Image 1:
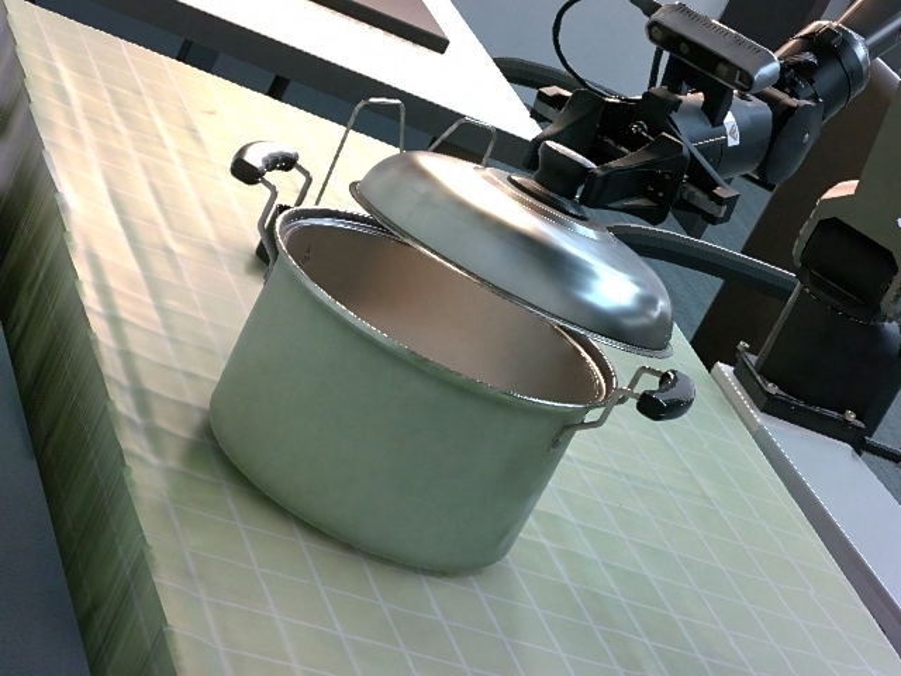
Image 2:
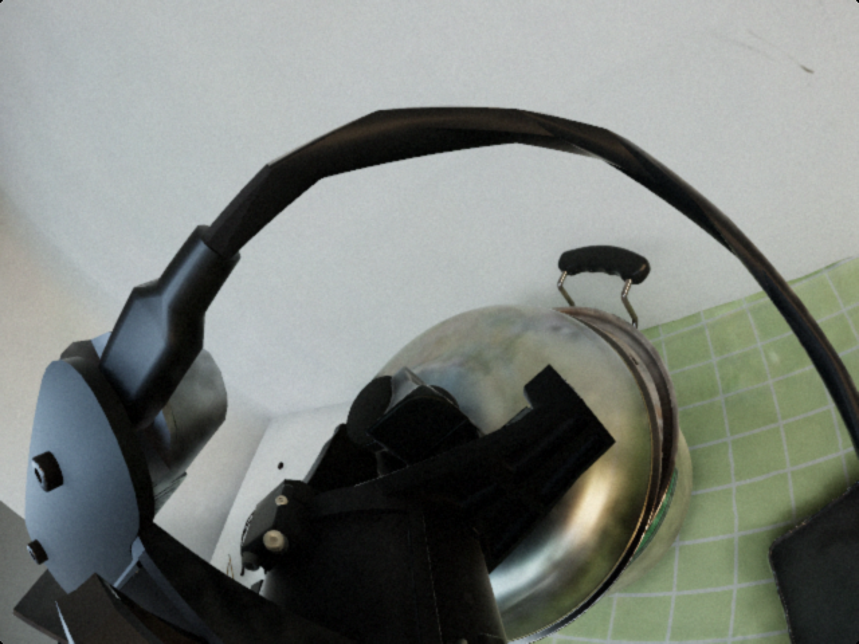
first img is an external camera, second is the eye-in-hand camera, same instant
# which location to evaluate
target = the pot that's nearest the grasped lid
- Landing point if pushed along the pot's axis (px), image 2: [500, 480]
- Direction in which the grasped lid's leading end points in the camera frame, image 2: [0.63, 0.56, 0.54]
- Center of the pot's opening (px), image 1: [448, 302]
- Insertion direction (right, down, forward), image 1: [-0.44, 0.85, 0.31]
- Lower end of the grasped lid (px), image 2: [468, 463]
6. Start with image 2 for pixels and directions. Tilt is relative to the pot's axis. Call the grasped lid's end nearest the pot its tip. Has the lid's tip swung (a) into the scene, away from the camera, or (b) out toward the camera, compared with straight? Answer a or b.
a
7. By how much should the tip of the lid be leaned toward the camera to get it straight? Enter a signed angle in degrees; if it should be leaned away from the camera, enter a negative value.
6.8°
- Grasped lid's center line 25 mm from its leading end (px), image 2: [442, 449]
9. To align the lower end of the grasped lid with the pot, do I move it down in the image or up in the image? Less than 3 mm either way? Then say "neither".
Up
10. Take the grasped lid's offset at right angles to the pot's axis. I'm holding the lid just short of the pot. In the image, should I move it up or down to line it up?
up
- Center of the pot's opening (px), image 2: [507, 443]
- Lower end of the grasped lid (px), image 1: [510, 269]
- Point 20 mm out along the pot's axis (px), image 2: [489, 431]
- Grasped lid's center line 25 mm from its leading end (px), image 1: [530, 232]
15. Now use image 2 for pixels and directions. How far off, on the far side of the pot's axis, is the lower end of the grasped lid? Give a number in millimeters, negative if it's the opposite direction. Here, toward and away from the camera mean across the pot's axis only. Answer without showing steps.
-12.4
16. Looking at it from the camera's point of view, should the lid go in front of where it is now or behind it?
behind
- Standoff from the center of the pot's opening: 32.5 mm
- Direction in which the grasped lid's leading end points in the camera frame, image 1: [-0.45, 0.87, 0.19]
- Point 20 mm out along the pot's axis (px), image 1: [463, 273]
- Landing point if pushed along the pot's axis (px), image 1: [486, 315]
